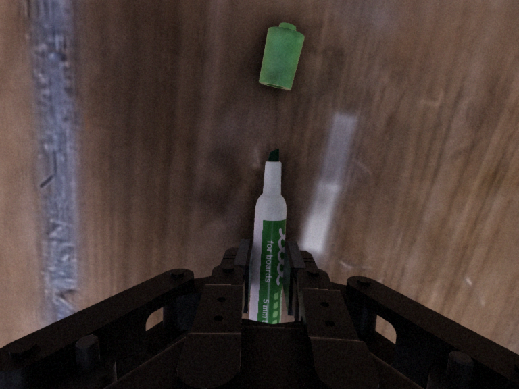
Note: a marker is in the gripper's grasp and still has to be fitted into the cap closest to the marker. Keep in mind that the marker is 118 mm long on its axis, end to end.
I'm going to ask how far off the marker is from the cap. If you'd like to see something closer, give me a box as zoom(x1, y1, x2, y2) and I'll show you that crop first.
zoom(220, 40, 410, 230)
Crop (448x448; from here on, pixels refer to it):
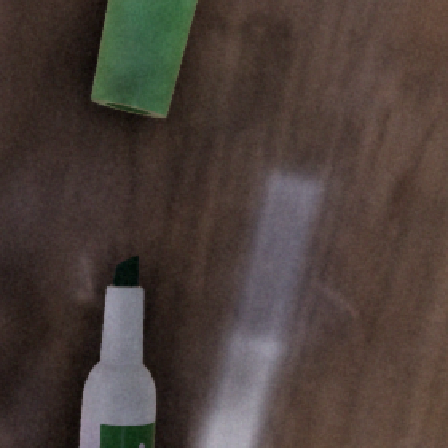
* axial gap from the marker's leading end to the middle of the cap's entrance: 28.4 mm
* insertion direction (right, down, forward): [0.21, -0.94, -0.28]
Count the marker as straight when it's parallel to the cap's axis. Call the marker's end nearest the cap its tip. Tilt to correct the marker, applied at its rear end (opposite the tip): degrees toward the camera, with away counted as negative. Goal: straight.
-7°
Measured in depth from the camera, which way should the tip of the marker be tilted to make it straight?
Toward the camera
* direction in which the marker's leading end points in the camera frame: [0.05, -0.99, -0.15]
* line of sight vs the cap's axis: 85 deg
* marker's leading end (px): (131, 255)
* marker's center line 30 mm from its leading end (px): (123, 394)
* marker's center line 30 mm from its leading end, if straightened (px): (100, 387)
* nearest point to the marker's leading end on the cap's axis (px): (98, 247)
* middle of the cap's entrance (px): (128, 108)
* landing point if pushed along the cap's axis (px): (163, 116)
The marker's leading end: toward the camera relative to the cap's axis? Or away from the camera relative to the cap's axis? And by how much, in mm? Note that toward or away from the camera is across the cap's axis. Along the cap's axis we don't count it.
Unclear from this view: somewhere between 7.0 mm toward and 8.0 mm away. A closer look or another angle would help.
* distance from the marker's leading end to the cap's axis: 7.4 mm
